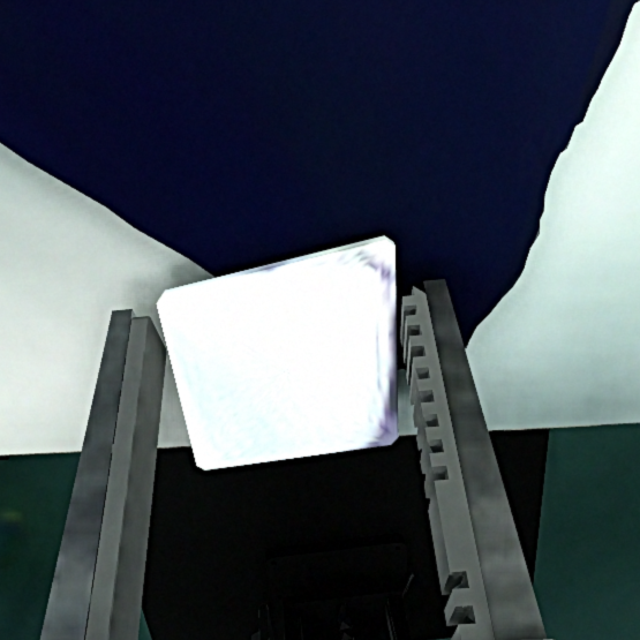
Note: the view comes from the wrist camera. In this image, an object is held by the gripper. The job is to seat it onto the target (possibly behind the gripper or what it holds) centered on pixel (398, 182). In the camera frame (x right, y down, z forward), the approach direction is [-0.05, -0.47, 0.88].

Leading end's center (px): (287,358)
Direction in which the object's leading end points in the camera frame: [0.00, -0.44, 0.90]
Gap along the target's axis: 3.5 mm
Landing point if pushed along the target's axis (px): (286,349)
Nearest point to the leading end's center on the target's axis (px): (402,188)
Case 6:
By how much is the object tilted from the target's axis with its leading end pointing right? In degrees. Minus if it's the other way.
3
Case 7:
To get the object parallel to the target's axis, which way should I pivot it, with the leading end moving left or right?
Left
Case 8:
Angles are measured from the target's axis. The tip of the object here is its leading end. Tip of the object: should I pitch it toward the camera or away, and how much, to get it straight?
Toward, 3°
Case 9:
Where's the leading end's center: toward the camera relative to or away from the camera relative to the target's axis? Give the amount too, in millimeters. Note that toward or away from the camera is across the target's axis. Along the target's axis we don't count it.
Away, 24.1 mm
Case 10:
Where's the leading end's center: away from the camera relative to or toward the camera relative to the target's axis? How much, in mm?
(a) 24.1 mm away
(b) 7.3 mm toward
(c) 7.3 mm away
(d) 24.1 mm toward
a
